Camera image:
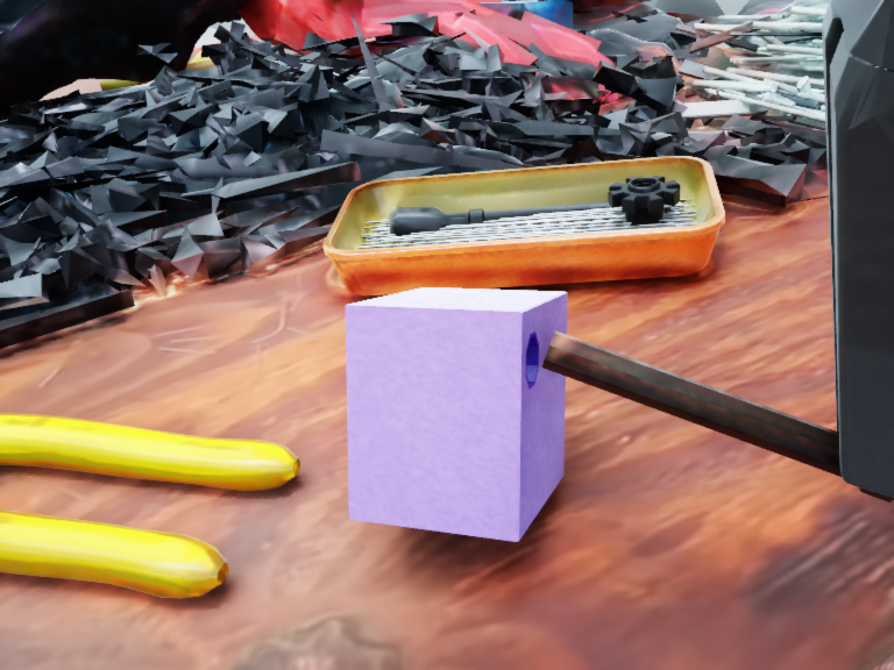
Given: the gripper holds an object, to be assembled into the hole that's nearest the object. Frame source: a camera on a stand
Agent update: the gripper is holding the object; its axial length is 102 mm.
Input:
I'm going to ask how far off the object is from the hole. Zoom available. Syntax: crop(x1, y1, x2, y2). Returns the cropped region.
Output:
crop(500, 260, 700, 460)
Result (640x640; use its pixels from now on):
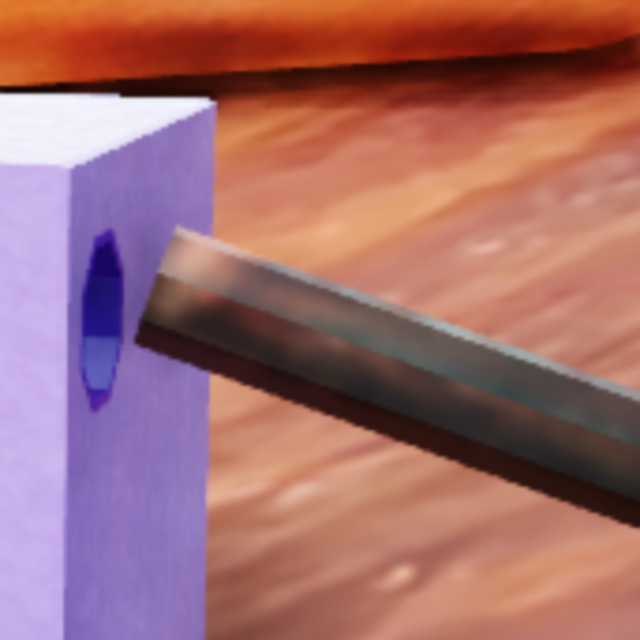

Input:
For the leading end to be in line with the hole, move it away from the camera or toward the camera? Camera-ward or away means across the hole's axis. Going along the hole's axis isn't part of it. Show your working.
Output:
Leading end at (154, 284), hole at (102, 320)
Gap along the axis ≈ 3.5 mm
Pushed straight in, it lands at (98, 281)
Its miss has a component of 6.5 px toward the camera
Scale that way ≈ 3.78 px/mm
Offset = 6.5 / 3.78 = 1.7 mm
Answer: Away

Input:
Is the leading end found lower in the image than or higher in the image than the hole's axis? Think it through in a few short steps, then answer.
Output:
Leading end at (154, 284), hole at (102, 320)
Gap along the axis ≈ 3.5 mm
Pushed straight in, it lands at (98, 281)
Its miss has a component of 38.3 px up in the image
Scale that way ≈ 16.28 px/mm
Offset = 38.3 / 16.28 = 2.4 mm
Answer: Higher

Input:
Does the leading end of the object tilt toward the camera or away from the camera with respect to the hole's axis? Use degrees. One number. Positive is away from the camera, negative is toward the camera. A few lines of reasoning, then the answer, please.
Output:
If it were straight, the object would be seen about 78° from end-on
It's seen about 88° from end-on
Its back end leans 88 - 78 = 10° away from the camera, so its leading end points toward the camera
Answer: -10

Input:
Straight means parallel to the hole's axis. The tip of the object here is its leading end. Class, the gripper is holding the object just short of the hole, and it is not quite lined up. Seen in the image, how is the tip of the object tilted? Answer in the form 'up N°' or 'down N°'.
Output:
up 17°
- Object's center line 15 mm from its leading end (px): (392, 370)
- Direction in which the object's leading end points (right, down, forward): [-0.93, -0.34, 0.15]
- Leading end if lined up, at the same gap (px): (158, 323)
